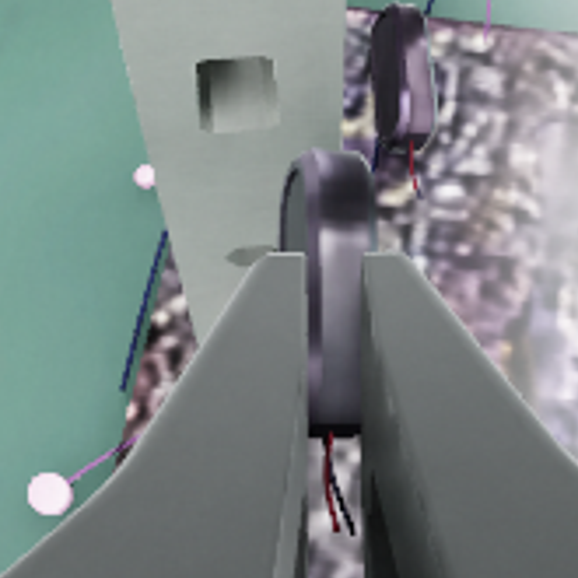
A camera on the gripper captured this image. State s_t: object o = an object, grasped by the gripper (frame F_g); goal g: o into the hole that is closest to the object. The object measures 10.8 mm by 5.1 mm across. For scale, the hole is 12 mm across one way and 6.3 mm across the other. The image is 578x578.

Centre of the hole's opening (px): (236,96)
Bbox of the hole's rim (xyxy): [188, 54, 279, 134]
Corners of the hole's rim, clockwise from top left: (188,61), (275,54), (279,127), (200,134)
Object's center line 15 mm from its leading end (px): (327,349)
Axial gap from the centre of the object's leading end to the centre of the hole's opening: 5.0 mm
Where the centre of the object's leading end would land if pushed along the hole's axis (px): (317,98)

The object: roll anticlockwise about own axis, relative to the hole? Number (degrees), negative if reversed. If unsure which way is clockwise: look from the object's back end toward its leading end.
-13.9

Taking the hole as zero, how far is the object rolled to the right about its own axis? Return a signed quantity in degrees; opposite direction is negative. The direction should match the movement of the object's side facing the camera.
13.9

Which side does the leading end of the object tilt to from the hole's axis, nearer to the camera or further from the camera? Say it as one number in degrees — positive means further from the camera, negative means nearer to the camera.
-5.2

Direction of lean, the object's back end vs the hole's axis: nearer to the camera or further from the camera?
Further

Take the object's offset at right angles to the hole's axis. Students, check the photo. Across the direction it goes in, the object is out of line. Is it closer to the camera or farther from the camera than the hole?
Farther

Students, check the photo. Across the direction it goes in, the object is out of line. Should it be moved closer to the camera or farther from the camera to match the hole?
Closer

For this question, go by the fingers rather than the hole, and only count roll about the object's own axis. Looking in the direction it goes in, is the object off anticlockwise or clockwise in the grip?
clockwise

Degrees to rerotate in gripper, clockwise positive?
-13.6°

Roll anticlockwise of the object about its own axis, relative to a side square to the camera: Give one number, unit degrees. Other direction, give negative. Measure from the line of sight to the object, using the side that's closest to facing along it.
-14.5

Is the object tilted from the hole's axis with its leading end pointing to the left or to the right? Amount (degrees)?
Right, 5.6°
